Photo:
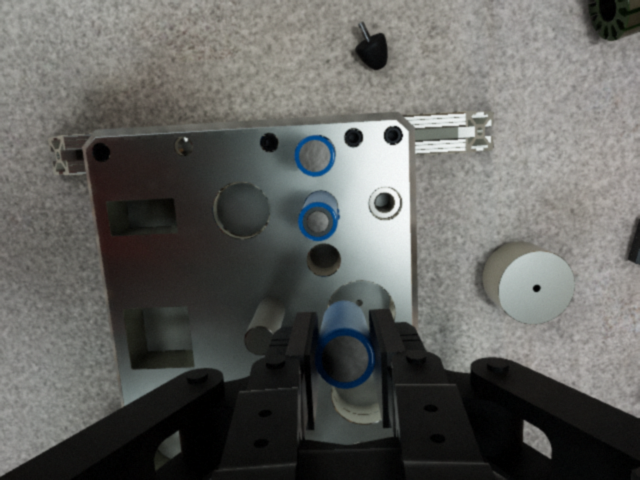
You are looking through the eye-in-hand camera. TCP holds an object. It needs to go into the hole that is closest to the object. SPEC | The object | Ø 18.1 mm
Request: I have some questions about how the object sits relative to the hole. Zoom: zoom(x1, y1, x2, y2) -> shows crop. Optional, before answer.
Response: zoom(210, 210, 460, 460)
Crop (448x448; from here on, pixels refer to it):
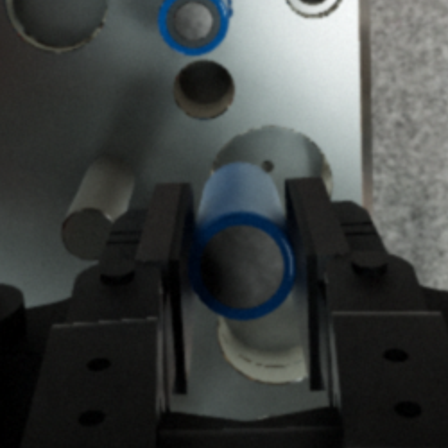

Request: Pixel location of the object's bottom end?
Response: (240, 199)

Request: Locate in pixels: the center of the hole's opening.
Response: (204, 89)

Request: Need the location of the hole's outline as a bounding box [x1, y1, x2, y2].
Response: [175, 61, 232, 117]

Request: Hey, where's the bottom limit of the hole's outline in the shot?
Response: (204, 118)

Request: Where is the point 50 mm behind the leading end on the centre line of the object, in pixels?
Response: (241, 248)

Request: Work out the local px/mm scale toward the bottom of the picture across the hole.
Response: 3.1

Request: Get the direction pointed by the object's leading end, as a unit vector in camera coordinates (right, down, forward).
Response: [0.05, 0.00, 1.00]

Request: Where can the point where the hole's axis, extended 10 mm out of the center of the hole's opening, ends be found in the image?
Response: (203, 97)

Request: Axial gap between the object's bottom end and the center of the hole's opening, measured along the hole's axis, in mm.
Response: Unclear when looking along the axis: roughly 47 to 75 mm. A look from the side would settle it.

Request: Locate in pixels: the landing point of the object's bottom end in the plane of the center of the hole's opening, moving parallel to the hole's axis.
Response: (234, 123)

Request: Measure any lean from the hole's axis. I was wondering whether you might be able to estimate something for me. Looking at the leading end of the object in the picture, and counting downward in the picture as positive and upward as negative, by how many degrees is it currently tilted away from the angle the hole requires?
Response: +11°

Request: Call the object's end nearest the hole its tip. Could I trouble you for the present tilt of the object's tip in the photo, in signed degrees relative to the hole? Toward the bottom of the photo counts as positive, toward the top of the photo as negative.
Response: +11°

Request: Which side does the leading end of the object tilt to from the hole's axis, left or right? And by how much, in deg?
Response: Right, 1 degree

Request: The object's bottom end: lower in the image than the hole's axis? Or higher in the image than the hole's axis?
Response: Lower

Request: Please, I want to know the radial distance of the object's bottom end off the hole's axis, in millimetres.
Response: 14 mm
